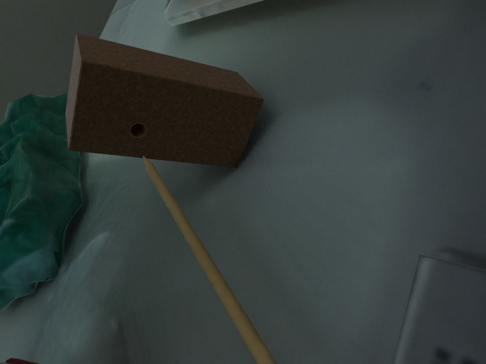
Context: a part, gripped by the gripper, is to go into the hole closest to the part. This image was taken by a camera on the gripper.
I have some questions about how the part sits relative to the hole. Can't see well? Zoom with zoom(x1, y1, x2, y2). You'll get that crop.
zoom(60, 90, 180, 210)
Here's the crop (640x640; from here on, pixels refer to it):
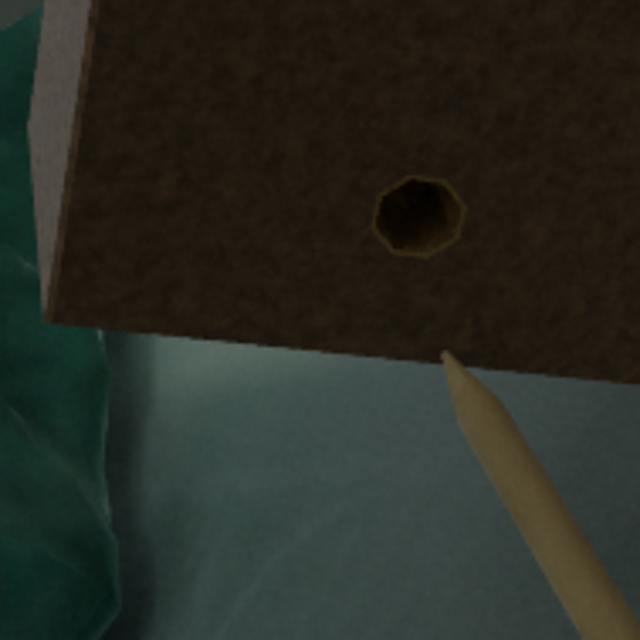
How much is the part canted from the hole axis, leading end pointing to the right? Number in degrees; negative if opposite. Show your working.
Leading end at (445, 354)
30 mm back along its center line: (546, 523)
If it were straight, that would be at (513, 547)
The difference has a component of 39.0 px to the right
At about 12.84 px/mm, that's 39.0 / 12.84 = 3.0 mm
Its rear end leans asin(3.0 / 30) = 6° that way, so its leading end points to the left
Final answer: -6
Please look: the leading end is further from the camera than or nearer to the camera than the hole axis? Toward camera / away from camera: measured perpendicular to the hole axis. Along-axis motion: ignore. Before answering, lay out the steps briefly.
Leading end at (445, 354), hole at (418, 217)
Gap along the axis ≈ 30.6 mm
Pushed straight in, it lands at (389, 198)
Its miss has a component of 26.2 px nearer to the camera
Scale that way ≈ 8.8 px/mm
Offset = 26.2 / 8.8 = 3.0 mm
Final answer: nearer
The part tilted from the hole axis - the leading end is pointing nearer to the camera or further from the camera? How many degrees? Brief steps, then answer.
If it were straight, the part would be seen about 33° from end-on
It's seen about 31° from end-on
Its rear end leans 33 - 31 = 2° nearer to the camera, so its leading end points further from the camera
Final answer: 2° further
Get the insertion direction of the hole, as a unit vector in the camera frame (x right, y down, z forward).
[-0.37, -0.56, 0.74]
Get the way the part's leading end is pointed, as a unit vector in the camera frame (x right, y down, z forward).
[-0.46, -0.50, 0.73]
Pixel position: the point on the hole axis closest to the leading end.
(477, 372)
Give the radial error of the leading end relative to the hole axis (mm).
3.6
